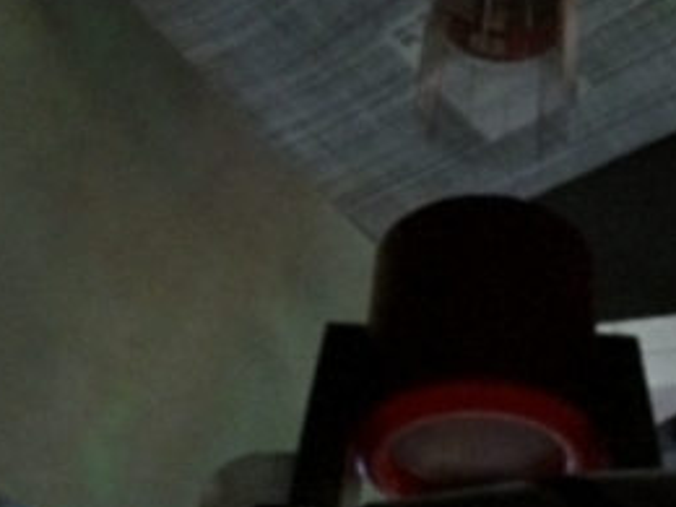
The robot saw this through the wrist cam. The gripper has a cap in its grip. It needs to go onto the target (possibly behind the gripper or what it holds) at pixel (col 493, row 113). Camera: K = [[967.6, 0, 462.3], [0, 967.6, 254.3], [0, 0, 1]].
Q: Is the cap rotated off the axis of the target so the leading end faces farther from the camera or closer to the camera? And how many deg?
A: 3.0° farther
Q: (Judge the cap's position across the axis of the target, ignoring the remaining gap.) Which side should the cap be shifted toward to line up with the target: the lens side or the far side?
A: the lens side
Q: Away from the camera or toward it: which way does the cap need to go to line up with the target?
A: toward
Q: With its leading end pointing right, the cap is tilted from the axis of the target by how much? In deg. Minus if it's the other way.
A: -3.1
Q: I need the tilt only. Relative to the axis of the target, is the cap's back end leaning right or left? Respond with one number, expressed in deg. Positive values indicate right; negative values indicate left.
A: 3.1
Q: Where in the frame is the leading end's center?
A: [483, 272]
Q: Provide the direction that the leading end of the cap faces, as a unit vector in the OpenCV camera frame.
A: [0.02, -0.74, 0.67]
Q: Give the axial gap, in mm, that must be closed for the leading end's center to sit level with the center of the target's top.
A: 38 mm
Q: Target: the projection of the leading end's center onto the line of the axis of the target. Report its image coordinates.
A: [480, 263]
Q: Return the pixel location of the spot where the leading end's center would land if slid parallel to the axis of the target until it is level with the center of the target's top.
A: [495, 121]
